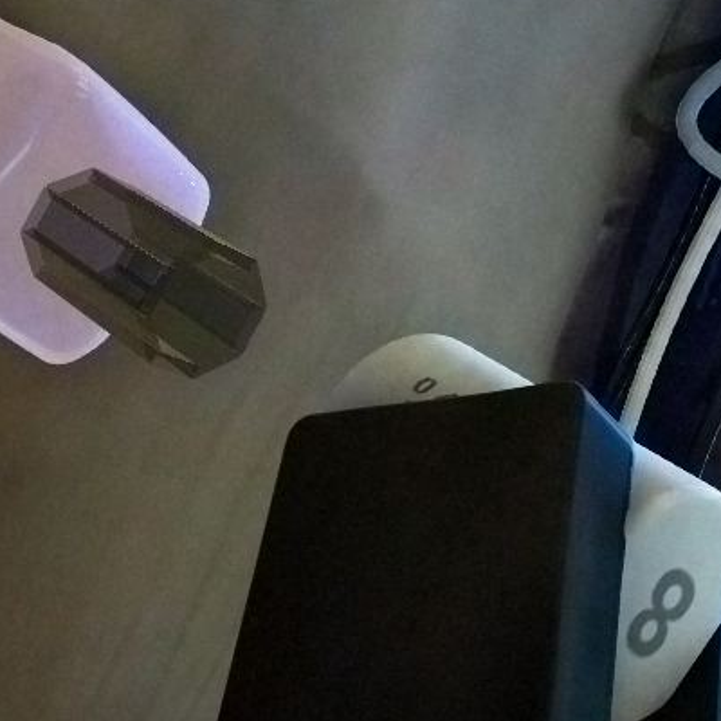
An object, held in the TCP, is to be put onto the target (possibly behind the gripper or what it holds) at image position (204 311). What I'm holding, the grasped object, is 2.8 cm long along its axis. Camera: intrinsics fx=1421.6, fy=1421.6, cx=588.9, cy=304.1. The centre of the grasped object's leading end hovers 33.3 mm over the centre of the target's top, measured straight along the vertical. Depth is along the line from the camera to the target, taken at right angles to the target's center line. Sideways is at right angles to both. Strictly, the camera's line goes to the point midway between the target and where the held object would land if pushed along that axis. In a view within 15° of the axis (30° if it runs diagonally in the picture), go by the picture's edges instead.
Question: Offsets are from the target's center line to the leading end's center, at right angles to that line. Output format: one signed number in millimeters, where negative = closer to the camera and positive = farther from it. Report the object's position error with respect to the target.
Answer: -3.3
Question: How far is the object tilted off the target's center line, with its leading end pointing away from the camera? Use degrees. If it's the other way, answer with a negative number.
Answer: 1
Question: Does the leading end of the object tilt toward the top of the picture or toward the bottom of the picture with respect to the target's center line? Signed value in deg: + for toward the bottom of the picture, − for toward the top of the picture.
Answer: 1
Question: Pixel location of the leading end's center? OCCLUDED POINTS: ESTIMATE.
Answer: [400, 442]
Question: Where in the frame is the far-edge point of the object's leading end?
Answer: [464, 486]
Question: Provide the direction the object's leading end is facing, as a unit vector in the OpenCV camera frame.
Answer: [-0.69, -0.33, 0.65]
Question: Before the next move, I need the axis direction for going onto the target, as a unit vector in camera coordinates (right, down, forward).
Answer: [-0.68, -0.35, 0.64]
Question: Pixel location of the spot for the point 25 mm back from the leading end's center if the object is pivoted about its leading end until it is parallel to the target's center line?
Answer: [632, 601]
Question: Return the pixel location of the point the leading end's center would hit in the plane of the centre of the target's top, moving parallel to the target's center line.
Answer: [181, 292]
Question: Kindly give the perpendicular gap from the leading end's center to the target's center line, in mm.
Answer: 3.3 mm
